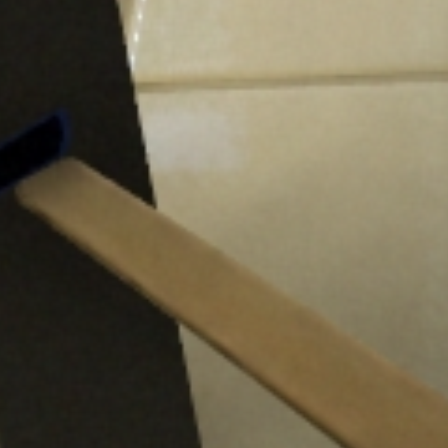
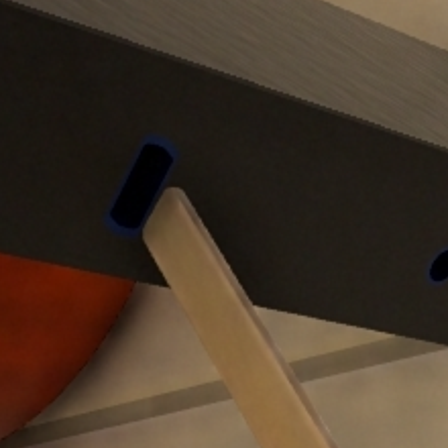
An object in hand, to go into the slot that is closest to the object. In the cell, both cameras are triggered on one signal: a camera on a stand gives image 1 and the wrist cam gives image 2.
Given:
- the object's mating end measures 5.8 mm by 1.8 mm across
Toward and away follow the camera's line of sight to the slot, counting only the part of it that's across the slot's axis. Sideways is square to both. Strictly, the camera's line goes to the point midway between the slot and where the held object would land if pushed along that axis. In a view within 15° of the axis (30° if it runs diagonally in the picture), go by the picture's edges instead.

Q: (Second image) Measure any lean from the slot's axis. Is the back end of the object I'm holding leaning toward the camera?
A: Yes.

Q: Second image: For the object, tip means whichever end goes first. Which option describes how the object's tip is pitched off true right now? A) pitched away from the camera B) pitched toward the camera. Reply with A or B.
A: A

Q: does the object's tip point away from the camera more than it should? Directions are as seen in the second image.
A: yes

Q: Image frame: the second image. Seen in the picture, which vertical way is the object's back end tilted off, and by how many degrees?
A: Down, 11°

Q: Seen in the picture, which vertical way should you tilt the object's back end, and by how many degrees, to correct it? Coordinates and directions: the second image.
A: Up, 11°

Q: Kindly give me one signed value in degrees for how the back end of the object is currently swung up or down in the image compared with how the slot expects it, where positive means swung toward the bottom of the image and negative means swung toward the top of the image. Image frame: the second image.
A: +11°
